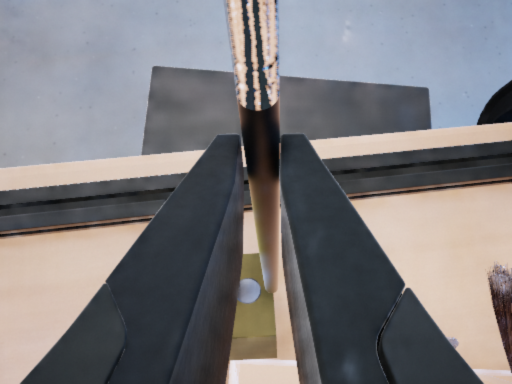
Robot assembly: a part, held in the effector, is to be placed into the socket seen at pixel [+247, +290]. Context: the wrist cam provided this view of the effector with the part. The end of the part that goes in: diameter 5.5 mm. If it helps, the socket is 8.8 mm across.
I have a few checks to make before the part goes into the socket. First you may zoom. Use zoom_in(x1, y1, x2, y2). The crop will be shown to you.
zoom_in(230, 240, 340, 350)
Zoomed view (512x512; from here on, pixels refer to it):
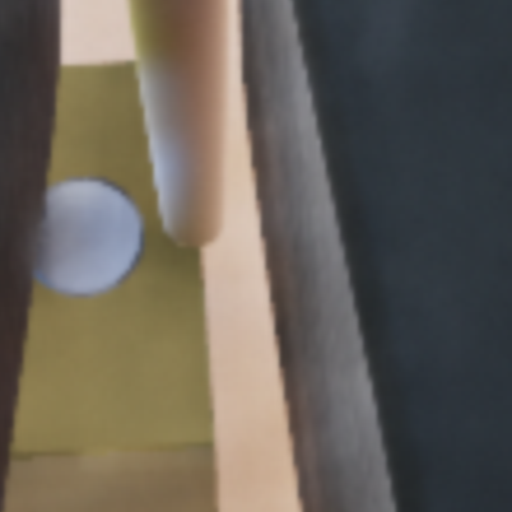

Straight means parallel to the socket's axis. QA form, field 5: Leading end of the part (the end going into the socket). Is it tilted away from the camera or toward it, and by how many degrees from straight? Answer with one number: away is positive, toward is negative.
4°

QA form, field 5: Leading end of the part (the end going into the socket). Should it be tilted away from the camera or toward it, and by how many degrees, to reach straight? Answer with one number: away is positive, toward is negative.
-4°

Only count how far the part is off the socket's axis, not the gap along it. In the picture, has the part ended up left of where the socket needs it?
No

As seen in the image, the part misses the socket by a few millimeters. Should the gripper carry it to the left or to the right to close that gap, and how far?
To the left, 8.7 mm
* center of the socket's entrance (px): (83, 235)
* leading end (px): (194, 220)
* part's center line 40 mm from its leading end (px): (181, 46)
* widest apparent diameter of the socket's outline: 114 px
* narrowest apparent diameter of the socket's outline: 109 px
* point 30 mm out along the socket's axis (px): (52, 87)
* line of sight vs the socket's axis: 19°
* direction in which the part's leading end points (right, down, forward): [0.05, 0.46, 0.89]
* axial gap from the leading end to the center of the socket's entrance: 2.1 mm
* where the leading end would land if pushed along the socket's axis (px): (195, 229)
